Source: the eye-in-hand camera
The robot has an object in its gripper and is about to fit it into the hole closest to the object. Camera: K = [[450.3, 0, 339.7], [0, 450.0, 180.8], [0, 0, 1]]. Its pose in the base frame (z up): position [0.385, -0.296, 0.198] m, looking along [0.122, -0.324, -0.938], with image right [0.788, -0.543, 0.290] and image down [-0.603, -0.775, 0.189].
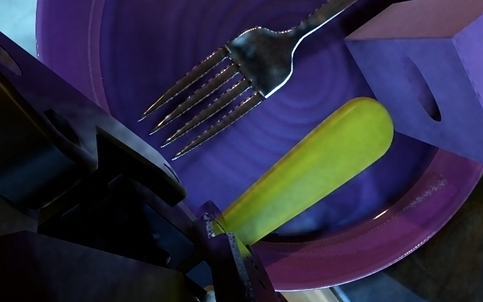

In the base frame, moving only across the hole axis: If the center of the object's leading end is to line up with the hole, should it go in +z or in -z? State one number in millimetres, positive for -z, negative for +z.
-2
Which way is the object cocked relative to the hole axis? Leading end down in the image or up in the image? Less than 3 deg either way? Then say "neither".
neither
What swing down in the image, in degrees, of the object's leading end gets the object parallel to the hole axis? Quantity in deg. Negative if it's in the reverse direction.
0.5
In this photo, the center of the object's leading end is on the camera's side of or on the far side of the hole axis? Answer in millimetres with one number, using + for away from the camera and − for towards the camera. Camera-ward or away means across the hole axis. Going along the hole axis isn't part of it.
2
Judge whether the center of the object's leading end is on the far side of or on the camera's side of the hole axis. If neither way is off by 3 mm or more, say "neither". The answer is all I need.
neither
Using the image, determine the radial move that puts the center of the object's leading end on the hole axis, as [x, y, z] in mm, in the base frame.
[0.0, -0.2, 2.0]
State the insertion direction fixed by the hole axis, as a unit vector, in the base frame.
[1.00, 0.00, 0.00]
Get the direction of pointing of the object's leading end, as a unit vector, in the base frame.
[1.00, 0.01, 0.00]
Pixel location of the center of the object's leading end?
[387, 111]
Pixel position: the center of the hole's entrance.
[421, 89]
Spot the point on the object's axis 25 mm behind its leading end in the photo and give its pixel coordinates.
[330, 155]
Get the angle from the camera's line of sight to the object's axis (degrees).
73.4
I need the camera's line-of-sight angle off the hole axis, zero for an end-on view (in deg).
68.1
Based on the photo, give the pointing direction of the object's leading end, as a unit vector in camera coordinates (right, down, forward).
[0.78, -0.61, 0.11]
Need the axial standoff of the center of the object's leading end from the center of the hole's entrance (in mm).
14
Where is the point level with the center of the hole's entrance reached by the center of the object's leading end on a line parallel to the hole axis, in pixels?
[418, 88]
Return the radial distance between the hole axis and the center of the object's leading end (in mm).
2
